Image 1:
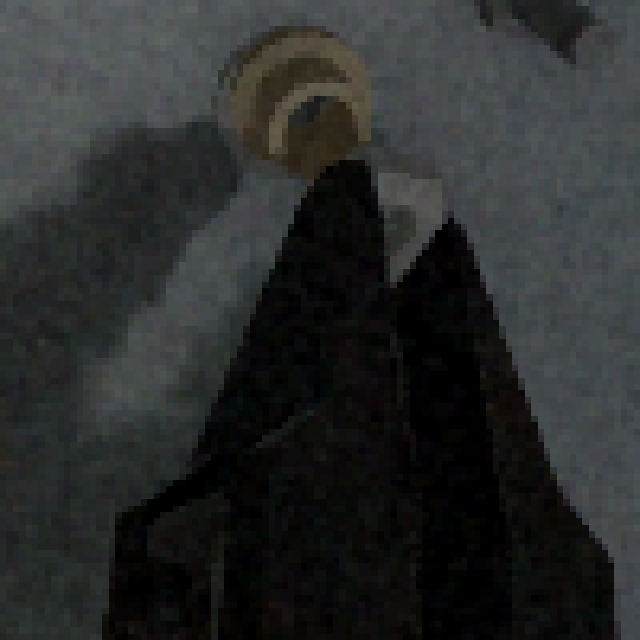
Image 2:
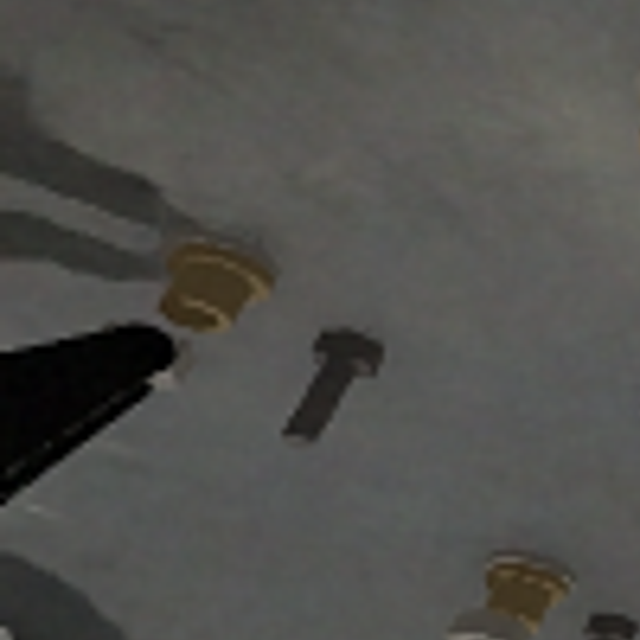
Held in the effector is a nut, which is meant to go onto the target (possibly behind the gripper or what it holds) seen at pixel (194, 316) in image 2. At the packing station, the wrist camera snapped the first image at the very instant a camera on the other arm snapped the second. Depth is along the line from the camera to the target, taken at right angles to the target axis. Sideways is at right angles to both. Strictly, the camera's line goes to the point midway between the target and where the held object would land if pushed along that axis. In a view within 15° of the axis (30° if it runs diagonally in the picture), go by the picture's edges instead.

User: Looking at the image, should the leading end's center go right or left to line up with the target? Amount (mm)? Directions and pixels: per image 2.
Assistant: 2.8 mm right
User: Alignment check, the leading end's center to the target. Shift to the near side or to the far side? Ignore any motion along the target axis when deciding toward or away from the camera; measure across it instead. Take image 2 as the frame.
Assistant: Near side
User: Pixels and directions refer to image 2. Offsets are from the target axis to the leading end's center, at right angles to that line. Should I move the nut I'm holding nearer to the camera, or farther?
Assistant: I should move it nearer.
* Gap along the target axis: 2.8 mm
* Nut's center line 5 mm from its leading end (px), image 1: (387, 229)
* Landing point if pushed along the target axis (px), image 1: (361, 189)
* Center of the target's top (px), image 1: (320, 130)
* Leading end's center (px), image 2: (152, 341)
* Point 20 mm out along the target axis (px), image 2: (123, 425)
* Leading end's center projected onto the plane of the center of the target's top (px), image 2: (162, 326)
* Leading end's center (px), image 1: (370, 202)
